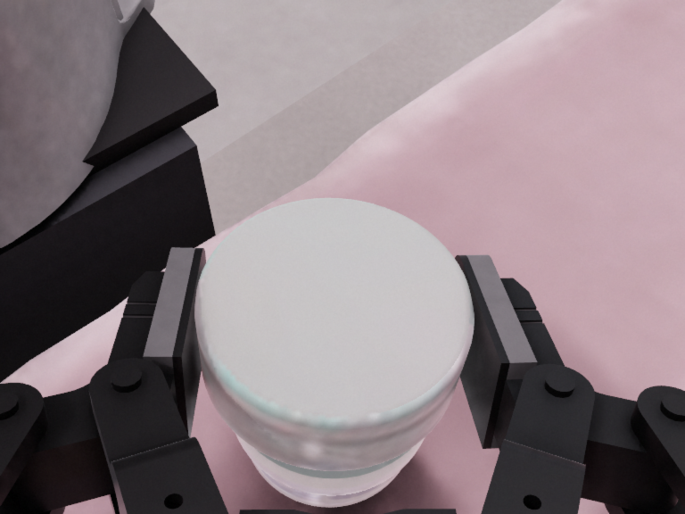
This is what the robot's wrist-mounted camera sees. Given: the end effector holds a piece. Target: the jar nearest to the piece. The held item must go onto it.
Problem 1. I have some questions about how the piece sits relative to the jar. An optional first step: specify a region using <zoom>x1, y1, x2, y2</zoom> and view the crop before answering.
<zoom>80, 114, 480, 514</zoom>
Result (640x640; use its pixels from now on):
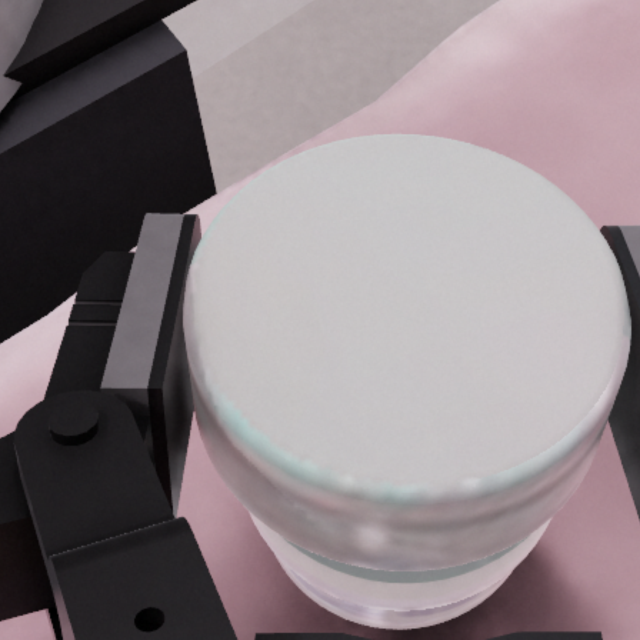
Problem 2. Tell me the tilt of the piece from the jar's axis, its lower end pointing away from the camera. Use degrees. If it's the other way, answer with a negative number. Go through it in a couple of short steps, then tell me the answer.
If it were straight, the piece would be seen about 22° from end-on
It's seen about 33° from end-on
Its upper end leans 33 - 22 = 11° farther from the camera, so its lower end points closer to the camera
=> -11
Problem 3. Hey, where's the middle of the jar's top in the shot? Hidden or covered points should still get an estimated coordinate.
(404, 401)
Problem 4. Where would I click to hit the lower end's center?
(401, 378)
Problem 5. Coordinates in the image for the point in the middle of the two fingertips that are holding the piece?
(402, 285)
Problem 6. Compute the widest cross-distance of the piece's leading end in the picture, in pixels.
412
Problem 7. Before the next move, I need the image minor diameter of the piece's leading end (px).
348
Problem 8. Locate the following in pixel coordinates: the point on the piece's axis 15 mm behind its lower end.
(407, 314)
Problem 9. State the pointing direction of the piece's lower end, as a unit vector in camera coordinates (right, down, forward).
[-0.07, 0.63, 0.77]
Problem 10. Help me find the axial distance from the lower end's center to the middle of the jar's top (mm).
9.0
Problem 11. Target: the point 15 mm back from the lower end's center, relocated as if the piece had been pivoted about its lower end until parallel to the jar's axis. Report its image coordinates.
(403, 334)
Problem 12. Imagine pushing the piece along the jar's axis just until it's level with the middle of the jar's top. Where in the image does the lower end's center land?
(399, 402)
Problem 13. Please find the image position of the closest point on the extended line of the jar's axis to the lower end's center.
(406, 377)
